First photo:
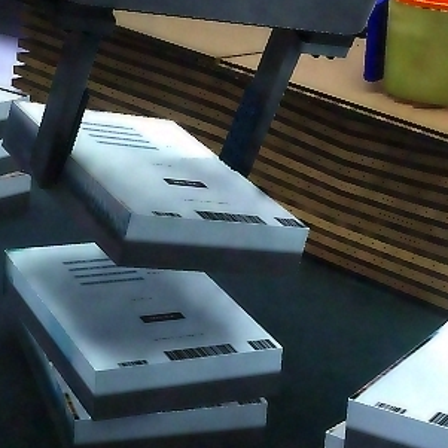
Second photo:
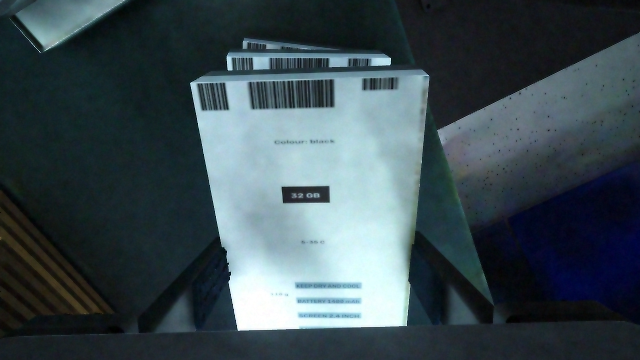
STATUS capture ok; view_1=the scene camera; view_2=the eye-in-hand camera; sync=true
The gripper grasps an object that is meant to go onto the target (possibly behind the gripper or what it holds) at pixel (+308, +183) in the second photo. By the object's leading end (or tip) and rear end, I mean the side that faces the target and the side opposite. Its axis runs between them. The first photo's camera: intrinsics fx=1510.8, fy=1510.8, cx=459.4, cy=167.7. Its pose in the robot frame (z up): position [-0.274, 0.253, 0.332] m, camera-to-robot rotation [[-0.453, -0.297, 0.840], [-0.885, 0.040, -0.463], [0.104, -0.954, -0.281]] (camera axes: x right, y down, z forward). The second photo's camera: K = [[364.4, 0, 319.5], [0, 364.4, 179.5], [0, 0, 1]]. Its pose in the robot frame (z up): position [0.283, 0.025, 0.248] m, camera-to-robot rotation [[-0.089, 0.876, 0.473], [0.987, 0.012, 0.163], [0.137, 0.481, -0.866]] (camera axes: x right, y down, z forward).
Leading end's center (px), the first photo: (142, 208)
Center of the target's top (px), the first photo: (135, 295)
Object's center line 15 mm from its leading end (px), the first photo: (149, 179)
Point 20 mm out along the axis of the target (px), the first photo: (137, 257)
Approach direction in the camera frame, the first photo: [-0.10, 0.95, 0.28]
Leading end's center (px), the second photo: (319, 221)
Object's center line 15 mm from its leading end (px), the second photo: (317, 238)
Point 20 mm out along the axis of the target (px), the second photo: (312, 200)
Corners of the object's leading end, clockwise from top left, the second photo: (210, 70), (416, 64), (396, 328), (253, 326)
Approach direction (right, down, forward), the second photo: [-0.14, -0.48, 0.87]
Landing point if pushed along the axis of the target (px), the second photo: (309, 178)
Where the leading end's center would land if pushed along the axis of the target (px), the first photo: (137, 298)
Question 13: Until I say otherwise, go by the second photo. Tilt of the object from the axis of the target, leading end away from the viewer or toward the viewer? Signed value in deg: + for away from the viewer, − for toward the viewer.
5
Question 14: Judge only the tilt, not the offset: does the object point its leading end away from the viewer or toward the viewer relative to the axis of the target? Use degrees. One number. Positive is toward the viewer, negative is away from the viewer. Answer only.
-5
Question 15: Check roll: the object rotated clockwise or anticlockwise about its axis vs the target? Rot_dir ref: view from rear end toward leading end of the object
Anticlockwise
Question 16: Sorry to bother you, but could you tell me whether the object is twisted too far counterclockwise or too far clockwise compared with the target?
Counterclockwise
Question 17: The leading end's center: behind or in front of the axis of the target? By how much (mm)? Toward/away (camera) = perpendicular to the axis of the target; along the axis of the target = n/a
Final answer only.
3.4 mm in front
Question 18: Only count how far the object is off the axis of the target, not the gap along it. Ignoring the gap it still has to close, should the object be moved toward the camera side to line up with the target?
No
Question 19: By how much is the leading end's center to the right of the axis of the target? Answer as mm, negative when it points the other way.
0.9
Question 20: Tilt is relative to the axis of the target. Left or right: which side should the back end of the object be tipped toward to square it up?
Right
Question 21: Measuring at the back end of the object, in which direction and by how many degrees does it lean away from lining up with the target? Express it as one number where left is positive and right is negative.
+10°
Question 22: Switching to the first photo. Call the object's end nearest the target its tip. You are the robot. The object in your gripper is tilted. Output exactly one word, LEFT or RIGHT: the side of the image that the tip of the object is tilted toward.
LEFT
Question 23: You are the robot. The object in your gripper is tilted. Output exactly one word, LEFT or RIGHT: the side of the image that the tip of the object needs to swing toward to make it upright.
RIGHT
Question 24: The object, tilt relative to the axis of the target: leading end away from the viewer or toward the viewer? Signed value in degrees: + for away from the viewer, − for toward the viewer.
-1
